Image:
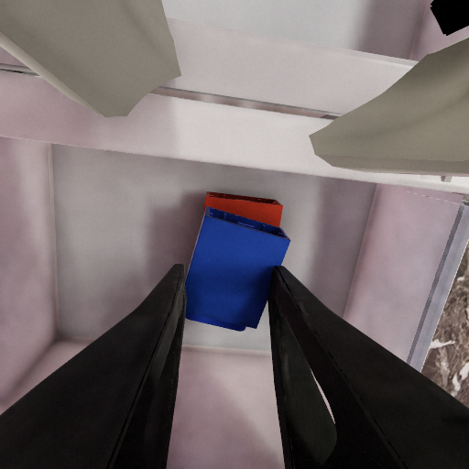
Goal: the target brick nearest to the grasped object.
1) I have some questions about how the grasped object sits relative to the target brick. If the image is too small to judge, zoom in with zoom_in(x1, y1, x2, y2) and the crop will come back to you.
zoom_in(120, 170, 300, 350)
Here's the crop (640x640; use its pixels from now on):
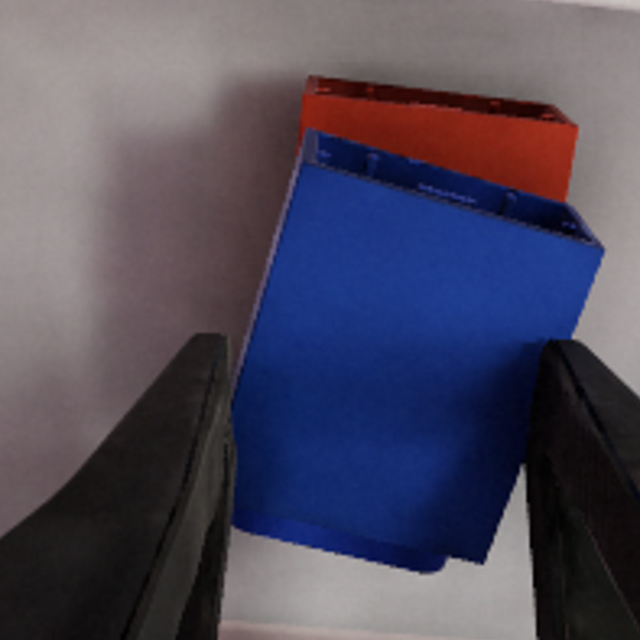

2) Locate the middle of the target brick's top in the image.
x=420, y=271

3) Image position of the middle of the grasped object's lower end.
x=391, y=318

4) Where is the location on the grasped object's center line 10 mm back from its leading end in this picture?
x=396, y=354

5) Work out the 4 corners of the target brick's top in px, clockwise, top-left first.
x=301, y=91, x=582, y=124, x=528, y=433, x=269, y=408

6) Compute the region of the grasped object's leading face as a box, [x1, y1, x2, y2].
[218, 126, 573, 489]

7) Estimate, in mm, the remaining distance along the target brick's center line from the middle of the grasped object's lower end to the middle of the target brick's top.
2 mm

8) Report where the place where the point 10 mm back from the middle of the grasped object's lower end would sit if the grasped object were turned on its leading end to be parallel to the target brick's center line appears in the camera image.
x=395, y=352

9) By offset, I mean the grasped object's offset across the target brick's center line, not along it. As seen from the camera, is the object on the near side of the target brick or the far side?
far

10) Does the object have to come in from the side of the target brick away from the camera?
Yes

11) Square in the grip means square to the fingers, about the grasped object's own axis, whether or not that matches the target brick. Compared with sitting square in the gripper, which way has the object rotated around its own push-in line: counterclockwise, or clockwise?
It has rotated clockwise, by 15 degrees.

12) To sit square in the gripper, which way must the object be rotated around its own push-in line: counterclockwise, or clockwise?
It must be rotated counterclockwise, by 15 degrees.

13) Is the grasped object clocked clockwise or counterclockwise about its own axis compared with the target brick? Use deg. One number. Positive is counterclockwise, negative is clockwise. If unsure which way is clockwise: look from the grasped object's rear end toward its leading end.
-10

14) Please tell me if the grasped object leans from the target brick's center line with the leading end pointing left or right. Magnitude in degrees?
left, 1°

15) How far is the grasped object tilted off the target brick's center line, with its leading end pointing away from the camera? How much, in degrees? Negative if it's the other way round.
-2

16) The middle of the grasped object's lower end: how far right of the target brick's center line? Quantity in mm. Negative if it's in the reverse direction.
-4

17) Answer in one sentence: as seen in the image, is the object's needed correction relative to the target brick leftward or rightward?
Its needed correction is rightward.
